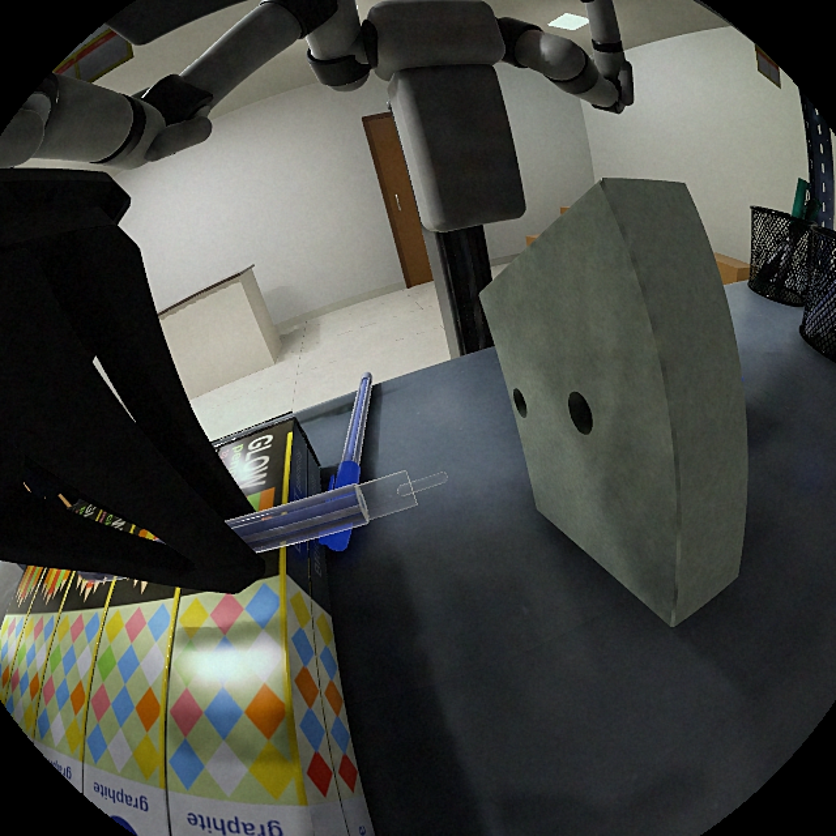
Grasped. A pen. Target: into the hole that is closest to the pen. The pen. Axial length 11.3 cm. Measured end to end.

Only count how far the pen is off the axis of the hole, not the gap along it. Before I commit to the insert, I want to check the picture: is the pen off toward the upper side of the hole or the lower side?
It's off toward the lower side in the picture.

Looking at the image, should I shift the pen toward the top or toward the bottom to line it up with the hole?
Shift it toward the top of the image.

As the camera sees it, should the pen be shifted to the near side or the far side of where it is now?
the far side

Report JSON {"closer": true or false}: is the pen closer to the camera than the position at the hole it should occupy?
{"closer": true}

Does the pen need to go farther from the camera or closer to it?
Farther from the camera, by 1.1 mm.
